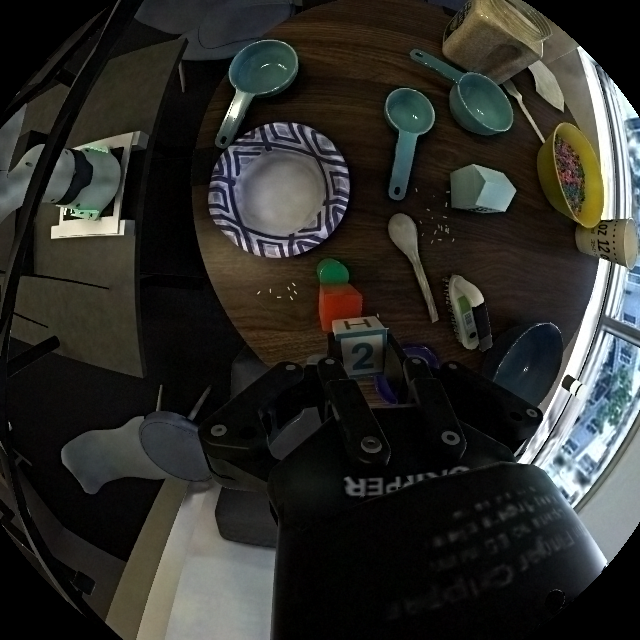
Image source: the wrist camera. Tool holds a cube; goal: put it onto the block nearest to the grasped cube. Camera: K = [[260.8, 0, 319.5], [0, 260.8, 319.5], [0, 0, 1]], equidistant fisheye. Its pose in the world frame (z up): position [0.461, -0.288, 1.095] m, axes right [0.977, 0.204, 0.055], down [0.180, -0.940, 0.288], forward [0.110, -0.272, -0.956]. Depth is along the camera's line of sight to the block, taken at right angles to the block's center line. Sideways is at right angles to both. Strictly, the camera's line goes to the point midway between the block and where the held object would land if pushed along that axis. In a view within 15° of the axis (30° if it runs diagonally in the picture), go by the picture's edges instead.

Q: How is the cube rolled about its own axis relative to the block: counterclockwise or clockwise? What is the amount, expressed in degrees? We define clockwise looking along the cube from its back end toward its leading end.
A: counterclockwise, 8 deg
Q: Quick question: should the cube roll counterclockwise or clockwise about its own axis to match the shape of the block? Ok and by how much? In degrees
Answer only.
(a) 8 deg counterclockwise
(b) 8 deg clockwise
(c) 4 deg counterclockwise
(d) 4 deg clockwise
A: b
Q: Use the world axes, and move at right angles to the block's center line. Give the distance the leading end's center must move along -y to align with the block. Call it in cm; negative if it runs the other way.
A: -1.1
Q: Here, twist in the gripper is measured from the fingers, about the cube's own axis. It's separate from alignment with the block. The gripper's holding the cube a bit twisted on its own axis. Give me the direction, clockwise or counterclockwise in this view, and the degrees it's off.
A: Counterclockwise, 8°
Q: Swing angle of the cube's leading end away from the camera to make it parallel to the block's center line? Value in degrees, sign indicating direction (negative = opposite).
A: -2
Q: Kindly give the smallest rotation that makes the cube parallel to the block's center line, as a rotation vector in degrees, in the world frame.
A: [0, 2, 0]
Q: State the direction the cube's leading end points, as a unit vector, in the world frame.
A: [0.04, -0.01, -1.00]
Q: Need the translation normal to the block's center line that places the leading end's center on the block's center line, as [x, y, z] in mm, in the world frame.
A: [-8.6, 10.7, 0.0]
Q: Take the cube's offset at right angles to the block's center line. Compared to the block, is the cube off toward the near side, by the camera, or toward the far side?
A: Toward the far side, 14 mm.
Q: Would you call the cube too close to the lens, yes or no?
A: No
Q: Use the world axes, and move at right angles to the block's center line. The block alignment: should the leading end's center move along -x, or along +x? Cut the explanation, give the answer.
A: -x
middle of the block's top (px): (342, 313)
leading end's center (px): (355, 338)
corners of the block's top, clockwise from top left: (324, 293), (363, 295), (359, 332), (322, 331)
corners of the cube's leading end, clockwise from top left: (331, 319), (375, 315), (376, 355), (335, 360)
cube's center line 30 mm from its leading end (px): (362, 355)
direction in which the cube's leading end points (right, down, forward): [-0.02, -0.28, 0.96]
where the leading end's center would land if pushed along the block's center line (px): (350, 328)
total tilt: 2 deg
